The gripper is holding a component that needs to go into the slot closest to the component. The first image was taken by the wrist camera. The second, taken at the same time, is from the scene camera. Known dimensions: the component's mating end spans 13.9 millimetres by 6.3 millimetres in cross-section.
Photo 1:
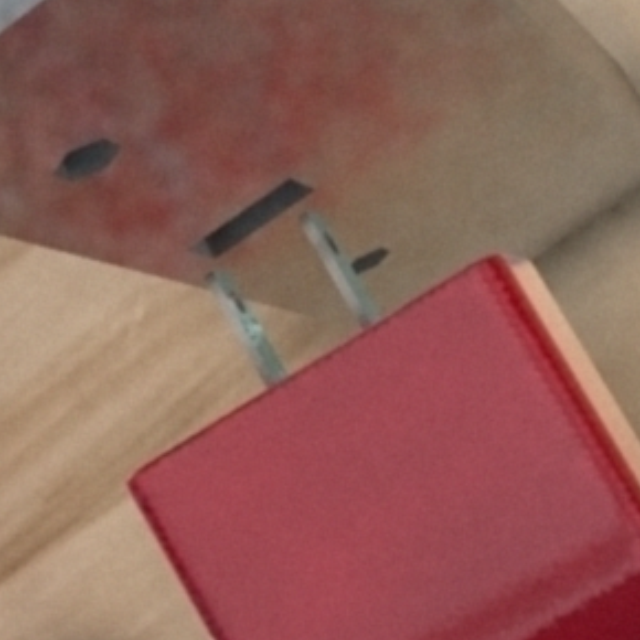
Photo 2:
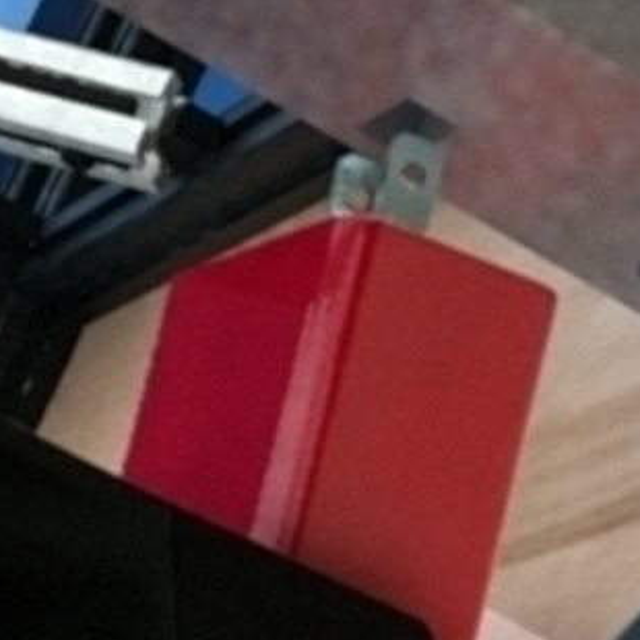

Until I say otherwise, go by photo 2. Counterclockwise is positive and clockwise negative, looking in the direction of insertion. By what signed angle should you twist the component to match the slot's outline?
+4.1°
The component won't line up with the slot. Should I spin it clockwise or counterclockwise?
Spin it 4.1° counterclockwise.
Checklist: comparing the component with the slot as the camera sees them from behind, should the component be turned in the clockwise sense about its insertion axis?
No
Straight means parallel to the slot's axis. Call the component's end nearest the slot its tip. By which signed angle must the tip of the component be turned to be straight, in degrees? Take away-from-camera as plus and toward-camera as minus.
+3.8°
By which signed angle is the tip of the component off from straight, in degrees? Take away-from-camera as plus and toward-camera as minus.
-3.8°
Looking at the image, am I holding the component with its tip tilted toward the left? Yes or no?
Yes
